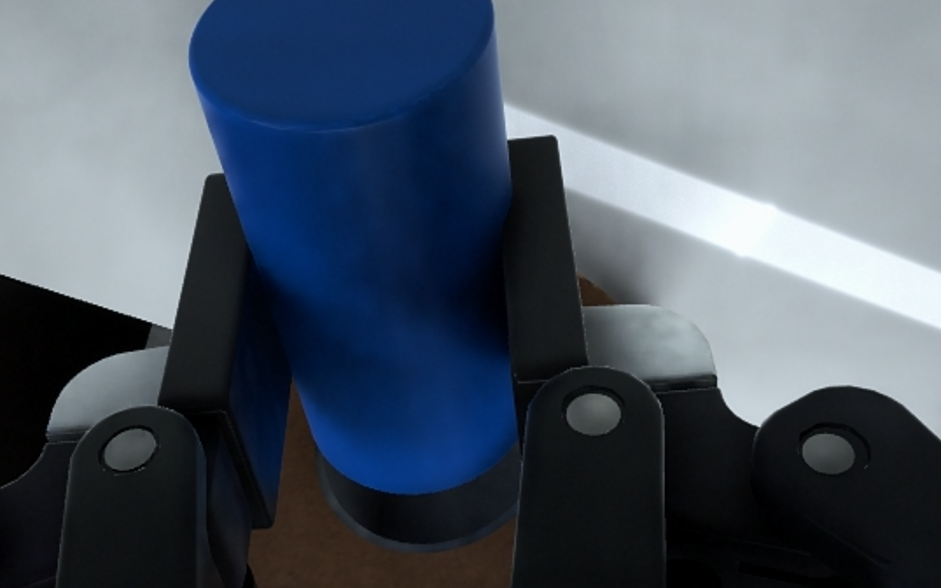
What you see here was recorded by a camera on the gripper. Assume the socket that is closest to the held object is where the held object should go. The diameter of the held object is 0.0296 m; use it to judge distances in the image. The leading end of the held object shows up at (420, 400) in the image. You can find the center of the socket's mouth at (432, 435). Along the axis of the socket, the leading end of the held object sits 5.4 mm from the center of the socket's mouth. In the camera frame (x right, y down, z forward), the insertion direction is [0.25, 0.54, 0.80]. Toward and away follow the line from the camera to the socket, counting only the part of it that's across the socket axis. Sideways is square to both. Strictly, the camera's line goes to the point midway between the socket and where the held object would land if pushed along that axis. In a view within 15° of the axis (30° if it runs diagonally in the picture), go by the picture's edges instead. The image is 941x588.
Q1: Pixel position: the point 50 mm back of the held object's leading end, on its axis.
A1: (356, 107)
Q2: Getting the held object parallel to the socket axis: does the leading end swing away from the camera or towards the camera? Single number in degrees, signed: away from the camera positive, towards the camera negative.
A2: 5
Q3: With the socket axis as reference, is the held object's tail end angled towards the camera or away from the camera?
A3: Away
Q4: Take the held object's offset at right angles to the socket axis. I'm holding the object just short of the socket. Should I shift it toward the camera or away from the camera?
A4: I should shift it toward the camera.
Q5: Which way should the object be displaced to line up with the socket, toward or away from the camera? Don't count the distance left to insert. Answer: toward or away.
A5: toward
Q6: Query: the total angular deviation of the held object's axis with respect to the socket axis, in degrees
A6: 10°
